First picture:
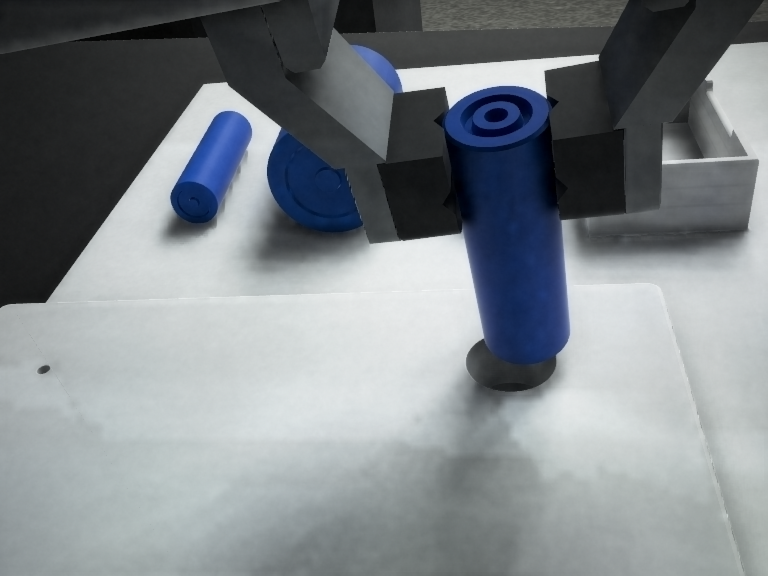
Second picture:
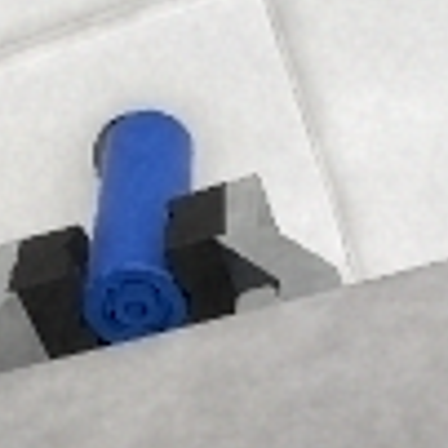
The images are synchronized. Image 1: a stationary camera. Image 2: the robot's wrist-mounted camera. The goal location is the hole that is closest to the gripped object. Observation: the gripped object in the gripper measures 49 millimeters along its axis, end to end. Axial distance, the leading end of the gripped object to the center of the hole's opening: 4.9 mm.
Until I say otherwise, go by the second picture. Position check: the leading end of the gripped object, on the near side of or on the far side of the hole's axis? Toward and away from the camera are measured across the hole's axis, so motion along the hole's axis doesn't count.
near side
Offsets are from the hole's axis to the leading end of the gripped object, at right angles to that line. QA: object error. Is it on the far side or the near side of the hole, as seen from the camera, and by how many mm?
Near side, 3 mm
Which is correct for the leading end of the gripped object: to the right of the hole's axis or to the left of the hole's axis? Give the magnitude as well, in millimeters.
2 mm right
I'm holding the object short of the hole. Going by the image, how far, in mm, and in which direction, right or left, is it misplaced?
2 mm, right
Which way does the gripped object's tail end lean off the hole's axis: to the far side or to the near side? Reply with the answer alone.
far side
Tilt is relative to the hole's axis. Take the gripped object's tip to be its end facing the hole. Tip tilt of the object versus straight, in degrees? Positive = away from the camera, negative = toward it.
-11°
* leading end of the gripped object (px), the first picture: [526, 332]
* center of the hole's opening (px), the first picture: [510, 360]
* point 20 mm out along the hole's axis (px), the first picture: [507, 274]
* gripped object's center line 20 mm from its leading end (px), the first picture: [516, 257]
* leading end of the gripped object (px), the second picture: [149, 147]
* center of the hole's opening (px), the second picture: [138, 156]
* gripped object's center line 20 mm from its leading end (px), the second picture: [144, 206]
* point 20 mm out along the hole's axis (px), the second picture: [134, 193]
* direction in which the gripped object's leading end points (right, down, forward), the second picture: [0.07, -0.53, 0.85]
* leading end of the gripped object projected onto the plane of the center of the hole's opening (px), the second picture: [150, 139]
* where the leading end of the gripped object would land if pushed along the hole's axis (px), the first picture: [527, 352]
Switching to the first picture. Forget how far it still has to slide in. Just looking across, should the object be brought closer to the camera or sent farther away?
closer
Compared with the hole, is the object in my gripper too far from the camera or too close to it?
It's too far from the camera.
